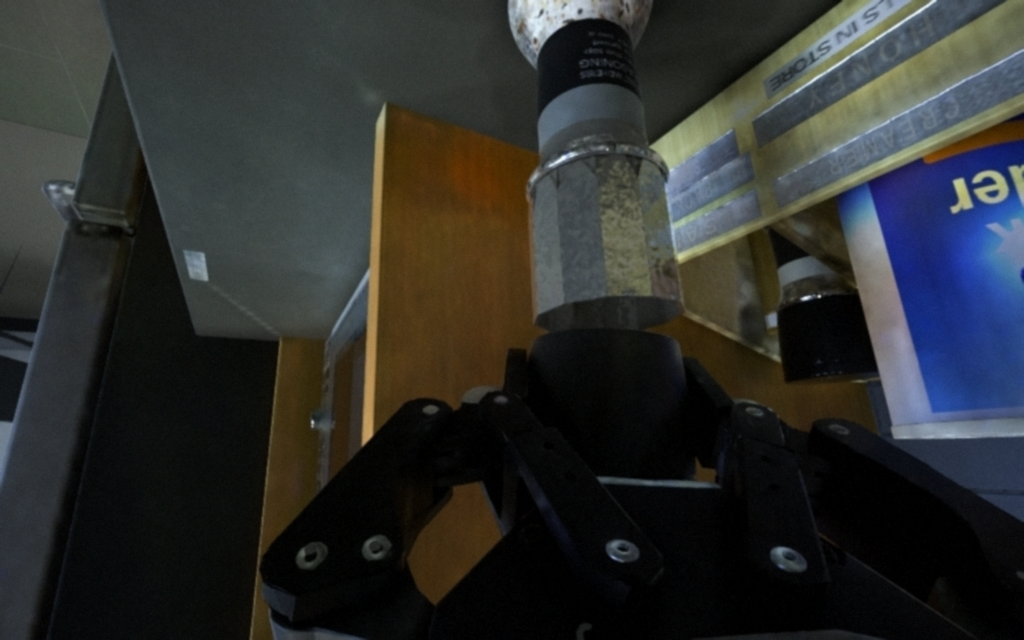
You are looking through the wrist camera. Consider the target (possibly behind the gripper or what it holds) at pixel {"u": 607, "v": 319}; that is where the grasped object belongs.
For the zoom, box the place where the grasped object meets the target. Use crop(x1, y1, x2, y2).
crop(470, 270, 750, 550)
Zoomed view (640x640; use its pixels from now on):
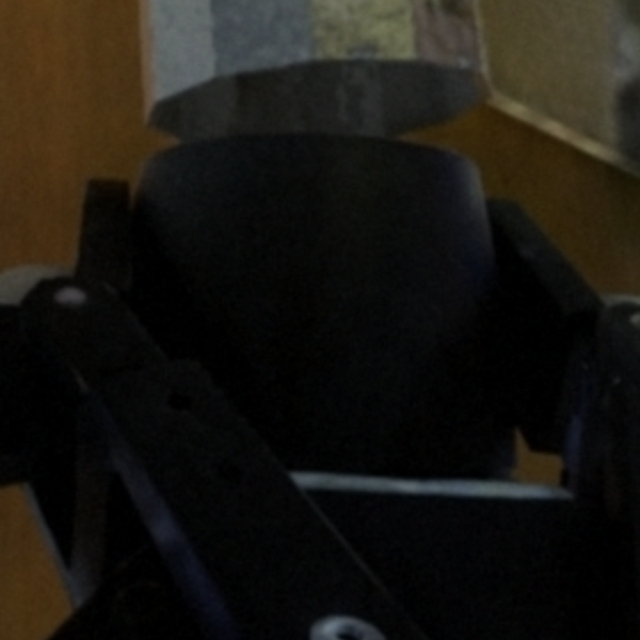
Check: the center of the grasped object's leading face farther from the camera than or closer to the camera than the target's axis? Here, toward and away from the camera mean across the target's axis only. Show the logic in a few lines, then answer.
Leading end at (303, 169), target at (314, 113)
Gap along the axis ≈ 6.2 mm
Pushed straight on, it lands at (299, 131)
Its miss has a component of 16.1 px farther from the camera
Scale that way ≈ 1.65 px/mm
Offset = 16.1 / 1.65 = 9.8 mm
Final answer: farther
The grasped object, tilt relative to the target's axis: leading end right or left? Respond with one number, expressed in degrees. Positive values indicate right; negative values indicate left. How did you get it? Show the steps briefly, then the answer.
Leading end at (303, 169)
30 mm back along its center line: (304, 367)
If it were straight, that would be at (323, 367)
The difference has a component of 19.2 px left
At about 6.88 px/mm, that's 19.2 / 6.88 = 2.8 mm
Its rear end leans asin(2.8 / 30) = 5° that way, so its leading end points right
Final answer: 5
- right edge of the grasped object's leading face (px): (477, 169)
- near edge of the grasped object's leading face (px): (298, 130)
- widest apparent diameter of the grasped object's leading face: 338 px
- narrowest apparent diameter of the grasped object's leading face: 68 px
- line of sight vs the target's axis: 75°
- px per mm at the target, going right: 6.9
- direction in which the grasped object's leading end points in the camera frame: [0.05, -0.97, 0.25]
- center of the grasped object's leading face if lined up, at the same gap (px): (318, 154)
